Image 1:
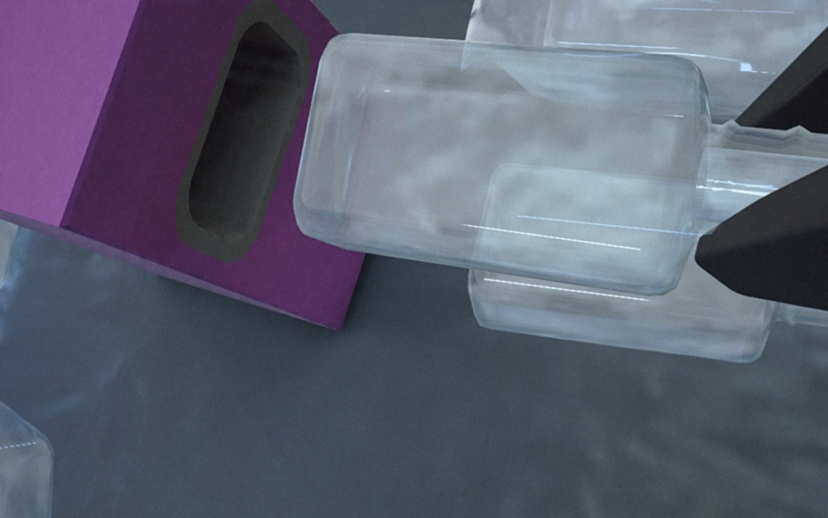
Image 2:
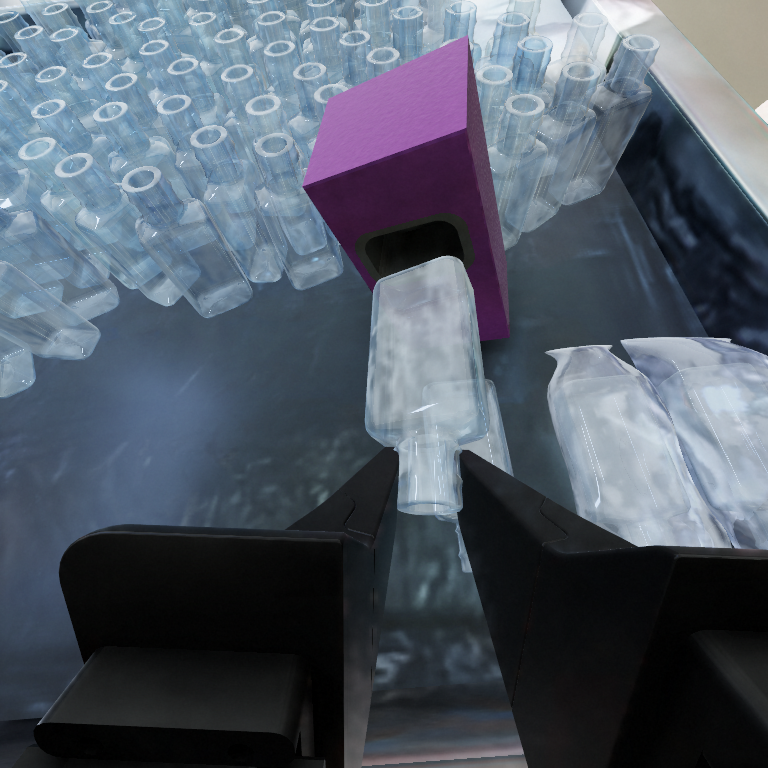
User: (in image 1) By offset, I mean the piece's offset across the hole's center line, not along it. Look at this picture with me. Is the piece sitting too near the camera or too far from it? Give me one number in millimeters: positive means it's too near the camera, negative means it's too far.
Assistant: -4.2 mm
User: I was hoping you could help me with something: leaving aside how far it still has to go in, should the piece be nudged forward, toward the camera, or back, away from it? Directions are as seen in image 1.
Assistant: forward
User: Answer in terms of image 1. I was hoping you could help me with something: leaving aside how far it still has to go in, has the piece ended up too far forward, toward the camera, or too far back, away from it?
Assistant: back
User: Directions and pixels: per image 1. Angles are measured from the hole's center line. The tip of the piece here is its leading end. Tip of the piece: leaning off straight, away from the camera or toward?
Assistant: Away
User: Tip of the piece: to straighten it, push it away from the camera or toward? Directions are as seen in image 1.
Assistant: Toward
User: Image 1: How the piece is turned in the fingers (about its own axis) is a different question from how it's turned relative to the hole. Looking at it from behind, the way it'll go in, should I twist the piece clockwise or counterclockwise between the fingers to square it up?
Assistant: clockwise
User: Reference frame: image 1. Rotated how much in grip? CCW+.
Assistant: +27.4°
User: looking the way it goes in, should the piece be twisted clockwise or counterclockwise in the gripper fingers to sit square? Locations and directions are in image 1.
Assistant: clockwise
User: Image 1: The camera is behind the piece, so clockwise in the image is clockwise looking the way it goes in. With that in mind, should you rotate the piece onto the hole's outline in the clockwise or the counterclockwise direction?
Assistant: Rotate it in the clockwise direction.
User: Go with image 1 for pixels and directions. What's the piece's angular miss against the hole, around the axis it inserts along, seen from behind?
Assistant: 4.1 degrees counterclockwise
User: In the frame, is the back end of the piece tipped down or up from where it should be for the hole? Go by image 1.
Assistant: up
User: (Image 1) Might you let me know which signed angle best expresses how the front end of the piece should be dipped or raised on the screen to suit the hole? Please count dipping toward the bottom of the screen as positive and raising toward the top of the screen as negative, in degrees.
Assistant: -6.5°
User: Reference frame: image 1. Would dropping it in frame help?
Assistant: Yes
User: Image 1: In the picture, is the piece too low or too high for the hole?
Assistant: It's too high in the picture.
